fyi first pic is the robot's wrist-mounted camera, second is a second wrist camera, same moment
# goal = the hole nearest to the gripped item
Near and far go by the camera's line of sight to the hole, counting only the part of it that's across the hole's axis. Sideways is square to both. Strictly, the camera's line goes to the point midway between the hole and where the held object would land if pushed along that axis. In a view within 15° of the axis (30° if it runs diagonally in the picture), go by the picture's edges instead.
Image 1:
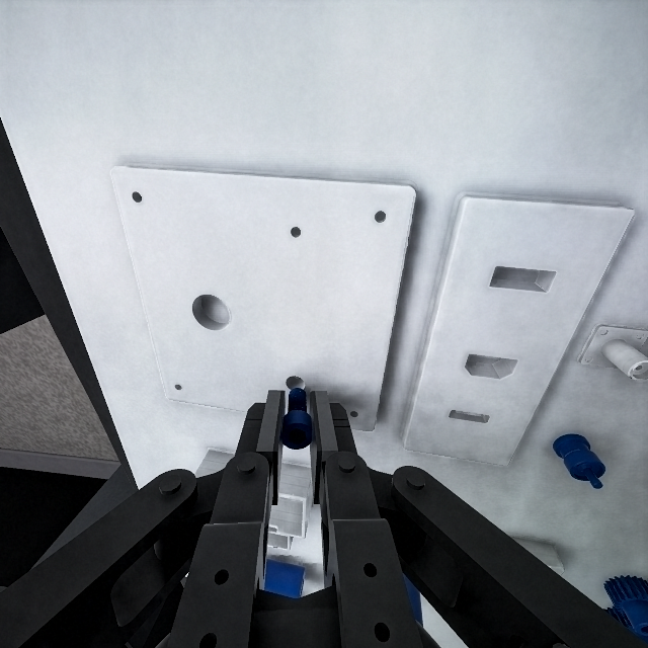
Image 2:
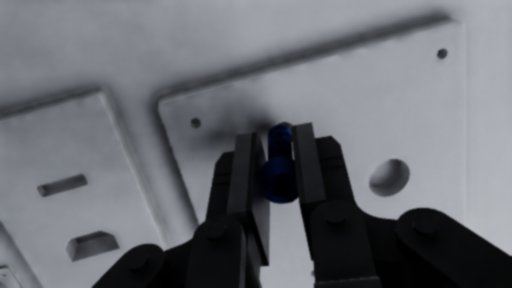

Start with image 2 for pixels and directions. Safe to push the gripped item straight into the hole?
No. Tilt the gripped item's tail end 15° to the right and 5° nearer to the camera, pivoting on its leading end. Move the gripped item 1.4 mm to the right and 2.9 mm further from the camera. Then slide it straight in.
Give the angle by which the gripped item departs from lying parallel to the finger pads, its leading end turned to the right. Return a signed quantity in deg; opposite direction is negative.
0
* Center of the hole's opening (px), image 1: (295, 384)
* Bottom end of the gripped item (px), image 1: (297, 394)
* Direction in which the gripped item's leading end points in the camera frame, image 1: [-0.08, -0.34, 0.94]
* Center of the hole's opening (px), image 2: (283, 134)
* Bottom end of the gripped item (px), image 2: (279, 134)
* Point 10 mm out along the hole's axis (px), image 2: (290, 145)
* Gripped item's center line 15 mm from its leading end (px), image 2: (280, 161)
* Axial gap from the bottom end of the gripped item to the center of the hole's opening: 4.2 mm
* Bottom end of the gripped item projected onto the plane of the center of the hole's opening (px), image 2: (276, 129)
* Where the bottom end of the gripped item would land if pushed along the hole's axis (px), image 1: (299, 388)
